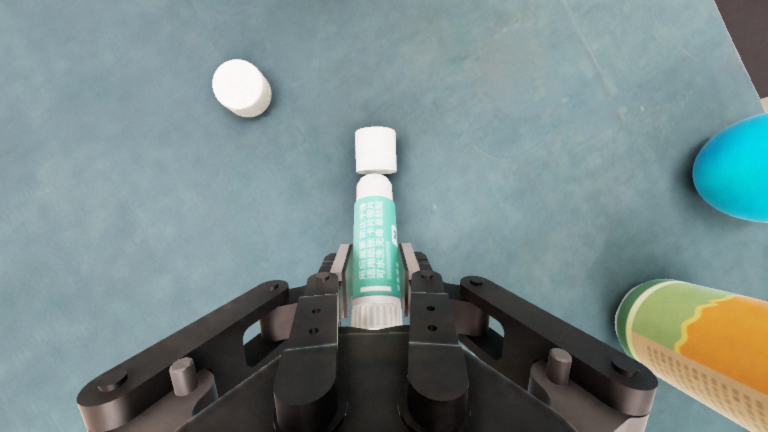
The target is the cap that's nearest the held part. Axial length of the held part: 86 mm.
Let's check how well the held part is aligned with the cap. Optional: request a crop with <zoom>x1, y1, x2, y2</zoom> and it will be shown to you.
<zoom>280, 140, 450, 310</zoom>
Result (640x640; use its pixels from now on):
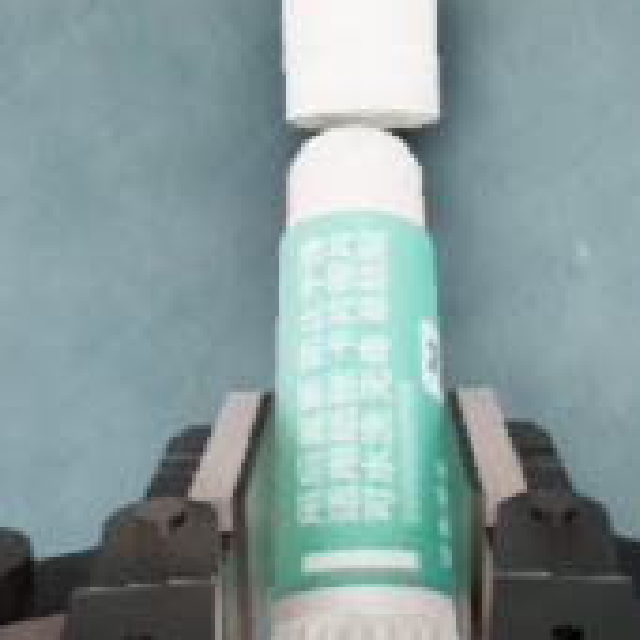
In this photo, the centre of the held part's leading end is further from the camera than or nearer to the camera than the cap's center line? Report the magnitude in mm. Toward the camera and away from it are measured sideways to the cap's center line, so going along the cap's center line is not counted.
Hard to tell from this view: probably between 14.0 mm nearer and 7.0 mm further. A closer look or another angle would help.
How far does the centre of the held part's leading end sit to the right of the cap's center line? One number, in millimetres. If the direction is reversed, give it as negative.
-1.5
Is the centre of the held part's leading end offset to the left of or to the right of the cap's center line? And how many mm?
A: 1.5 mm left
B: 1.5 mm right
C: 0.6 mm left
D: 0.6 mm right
A
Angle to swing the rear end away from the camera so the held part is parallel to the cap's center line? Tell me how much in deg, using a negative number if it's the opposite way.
30
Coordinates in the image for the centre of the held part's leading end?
(354, 160)
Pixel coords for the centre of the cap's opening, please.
(363, 121)
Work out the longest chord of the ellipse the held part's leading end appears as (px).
113 px
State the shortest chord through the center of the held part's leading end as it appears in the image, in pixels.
65 px
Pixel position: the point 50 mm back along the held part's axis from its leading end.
(360, 450)
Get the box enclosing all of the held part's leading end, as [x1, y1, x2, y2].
[298, 126, 411, 191]
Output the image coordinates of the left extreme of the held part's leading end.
(298, 161)
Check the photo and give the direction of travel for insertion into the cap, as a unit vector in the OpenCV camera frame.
[-0.03, -1.00, -0.02]
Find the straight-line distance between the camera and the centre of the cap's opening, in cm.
18.1 cm
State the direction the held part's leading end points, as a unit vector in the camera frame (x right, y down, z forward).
[-0.03, -0.88, 0.47]
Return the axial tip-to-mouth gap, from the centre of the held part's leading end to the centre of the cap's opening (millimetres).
6.6 mm
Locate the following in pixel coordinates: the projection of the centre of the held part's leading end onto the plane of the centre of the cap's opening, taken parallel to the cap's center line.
(353, 120)
